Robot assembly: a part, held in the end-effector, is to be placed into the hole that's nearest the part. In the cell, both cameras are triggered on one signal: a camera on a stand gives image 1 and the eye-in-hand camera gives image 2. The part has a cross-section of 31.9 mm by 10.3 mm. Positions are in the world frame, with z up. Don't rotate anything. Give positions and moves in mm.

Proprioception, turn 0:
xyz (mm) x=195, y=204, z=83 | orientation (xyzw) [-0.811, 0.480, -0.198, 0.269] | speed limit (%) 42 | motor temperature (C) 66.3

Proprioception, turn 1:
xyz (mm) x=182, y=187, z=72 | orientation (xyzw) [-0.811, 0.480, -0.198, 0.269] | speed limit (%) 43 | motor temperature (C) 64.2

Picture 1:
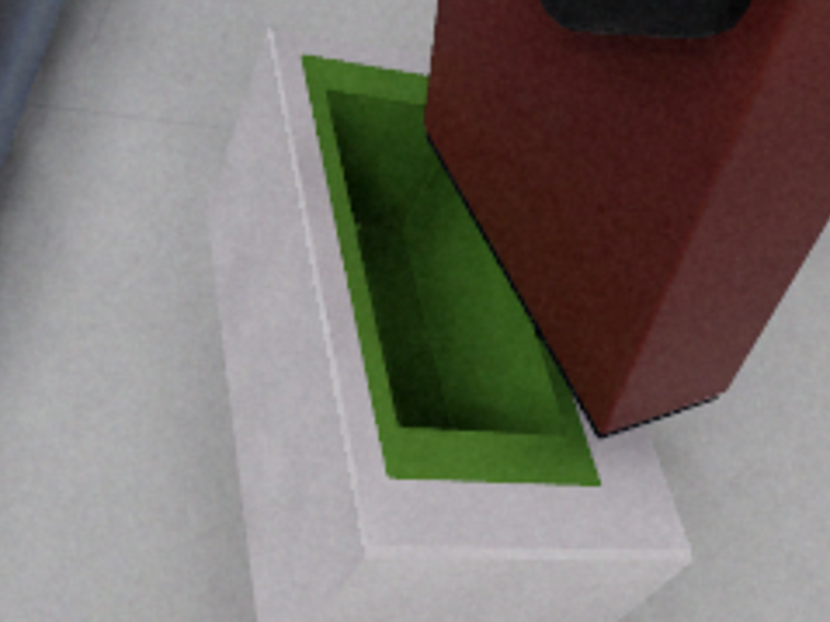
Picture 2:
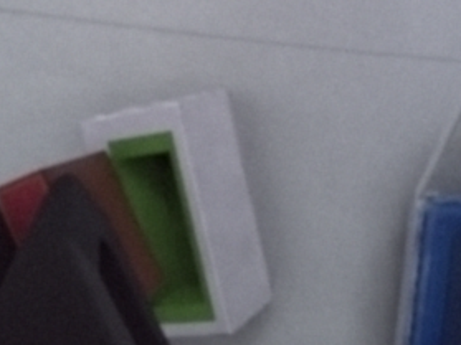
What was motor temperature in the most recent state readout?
64.2 C

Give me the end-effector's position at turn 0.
x=195, y=204, z=83
